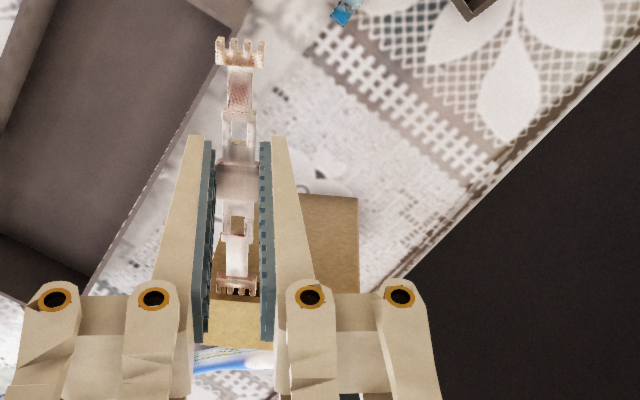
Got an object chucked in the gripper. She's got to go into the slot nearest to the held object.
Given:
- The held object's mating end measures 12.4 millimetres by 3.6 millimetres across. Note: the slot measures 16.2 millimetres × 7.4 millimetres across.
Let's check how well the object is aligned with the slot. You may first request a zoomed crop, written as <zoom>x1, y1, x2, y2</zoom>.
<zoom>130, 170, 310, 350</zoom>
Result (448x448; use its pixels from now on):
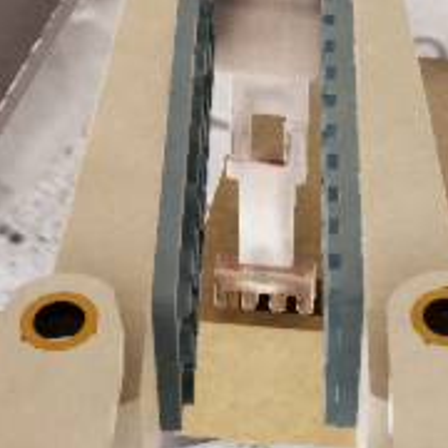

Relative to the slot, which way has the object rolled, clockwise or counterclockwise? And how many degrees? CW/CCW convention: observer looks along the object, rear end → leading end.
0 degrees

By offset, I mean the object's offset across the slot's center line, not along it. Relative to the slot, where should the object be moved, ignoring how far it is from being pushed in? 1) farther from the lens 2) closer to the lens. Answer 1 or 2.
1

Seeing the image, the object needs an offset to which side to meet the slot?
The right

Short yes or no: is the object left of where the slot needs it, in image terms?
Yes

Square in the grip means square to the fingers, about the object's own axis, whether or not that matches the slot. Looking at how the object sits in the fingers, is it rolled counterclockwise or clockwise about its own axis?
Clockwise

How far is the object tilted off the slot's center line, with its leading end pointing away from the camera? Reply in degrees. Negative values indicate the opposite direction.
0

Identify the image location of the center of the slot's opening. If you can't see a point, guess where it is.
(296, 295)

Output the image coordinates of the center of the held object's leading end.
(264, 303)

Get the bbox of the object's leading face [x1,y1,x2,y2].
[214, 291, 314, 315]

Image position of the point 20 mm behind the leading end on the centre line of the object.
(267, 174)

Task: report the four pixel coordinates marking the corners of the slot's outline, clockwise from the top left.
(239, 273), (360, 283), (355, 318), (229, 308)

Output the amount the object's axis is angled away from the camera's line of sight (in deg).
51

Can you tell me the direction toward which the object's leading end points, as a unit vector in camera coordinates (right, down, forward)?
[-0.08, 0.86, 0.51]

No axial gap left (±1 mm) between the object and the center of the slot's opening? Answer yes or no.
Yes

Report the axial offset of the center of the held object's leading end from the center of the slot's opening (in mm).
0.6

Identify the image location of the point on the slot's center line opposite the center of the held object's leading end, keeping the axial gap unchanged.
(296, 291)

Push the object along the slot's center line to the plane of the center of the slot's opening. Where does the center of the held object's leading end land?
(264, 307)
